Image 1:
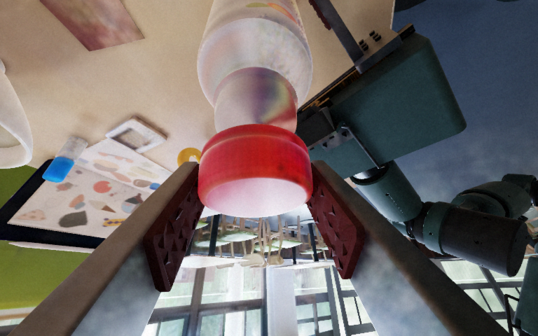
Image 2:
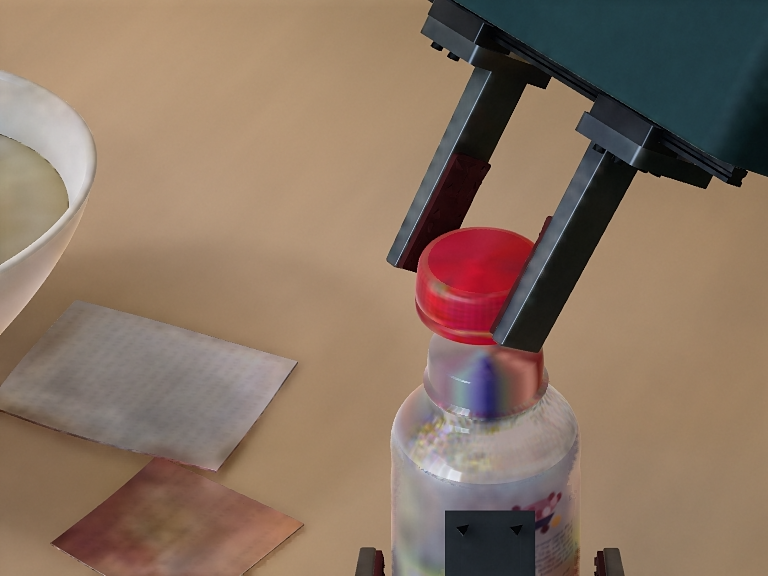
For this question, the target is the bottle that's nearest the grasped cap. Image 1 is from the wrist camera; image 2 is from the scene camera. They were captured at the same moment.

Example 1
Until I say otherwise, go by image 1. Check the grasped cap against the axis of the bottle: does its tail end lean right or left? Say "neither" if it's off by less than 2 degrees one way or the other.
neither
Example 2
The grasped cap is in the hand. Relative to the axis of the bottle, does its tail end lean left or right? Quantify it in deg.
1 degree right
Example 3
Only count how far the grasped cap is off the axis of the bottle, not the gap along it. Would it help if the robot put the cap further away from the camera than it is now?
No
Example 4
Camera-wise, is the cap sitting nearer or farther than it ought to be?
farther
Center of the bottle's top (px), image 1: (256, 128)
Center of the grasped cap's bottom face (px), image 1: (255, 161)
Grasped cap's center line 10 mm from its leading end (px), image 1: (256, 183)
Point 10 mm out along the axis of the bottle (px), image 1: (256, 146)
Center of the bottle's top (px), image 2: (485, 346)
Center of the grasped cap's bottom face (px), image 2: (481, 305)
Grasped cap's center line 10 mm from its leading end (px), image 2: (482, 279)
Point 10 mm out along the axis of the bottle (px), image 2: (485, 320)
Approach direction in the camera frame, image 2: [0.02, 0.82, 0.58]
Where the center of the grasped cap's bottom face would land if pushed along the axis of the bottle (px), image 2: (481, 348)
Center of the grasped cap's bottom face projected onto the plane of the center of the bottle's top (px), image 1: (256, 130)
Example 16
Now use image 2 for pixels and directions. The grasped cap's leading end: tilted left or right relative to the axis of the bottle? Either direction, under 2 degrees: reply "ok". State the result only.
ok
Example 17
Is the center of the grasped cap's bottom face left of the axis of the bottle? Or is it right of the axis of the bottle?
Left
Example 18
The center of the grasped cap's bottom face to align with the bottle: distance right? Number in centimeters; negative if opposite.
+0.12
